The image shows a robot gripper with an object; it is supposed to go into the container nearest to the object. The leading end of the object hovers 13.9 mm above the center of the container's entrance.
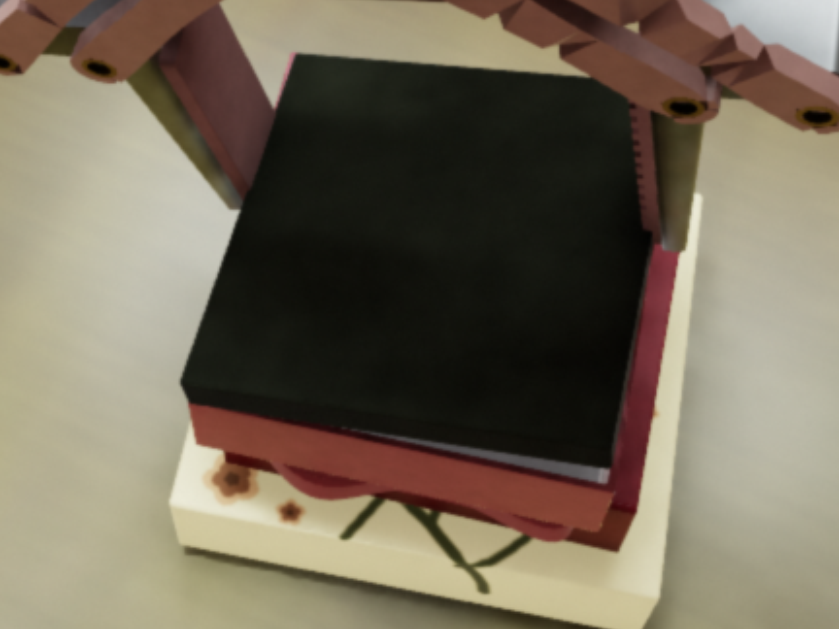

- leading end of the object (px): (440, 253)
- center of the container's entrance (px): (440, 254)
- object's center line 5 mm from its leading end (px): (437, 237)
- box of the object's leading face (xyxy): [187, 77, 679, 471]
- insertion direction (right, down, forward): [0.04, 0.48, 0.88]
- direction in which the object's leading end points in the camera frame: [0.19, 0.56, 0.81]
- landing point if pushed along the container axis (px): (436, 288)
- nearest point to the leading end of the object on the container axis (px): (444, 218)
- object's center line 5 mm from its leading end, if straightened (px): (441, 240)
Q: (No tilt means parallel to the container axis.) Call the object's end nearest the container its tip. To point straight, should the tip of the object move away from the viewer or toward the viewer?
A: away
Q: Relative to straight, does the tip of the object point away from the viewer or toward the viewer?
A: toward
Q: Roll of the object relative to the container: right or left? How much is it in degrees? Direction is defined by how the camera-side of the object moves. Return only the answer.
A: left, 1 degree
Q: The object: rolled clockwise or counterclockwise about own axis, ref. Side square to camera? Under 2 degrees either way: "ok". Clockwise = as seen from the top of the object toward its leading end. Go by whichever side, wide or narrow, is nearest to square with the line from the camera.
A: clockwise
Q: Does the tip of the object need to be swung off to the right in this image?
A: No.
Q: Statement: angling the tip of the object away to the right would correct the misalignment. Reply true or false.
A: false
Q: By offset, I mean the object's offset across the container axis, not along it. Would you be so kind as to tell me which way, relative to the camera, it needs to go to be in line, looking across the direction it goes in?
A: Away from the camera
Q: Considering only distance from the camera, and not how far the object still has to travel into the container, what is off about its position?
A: It is too close to the camera
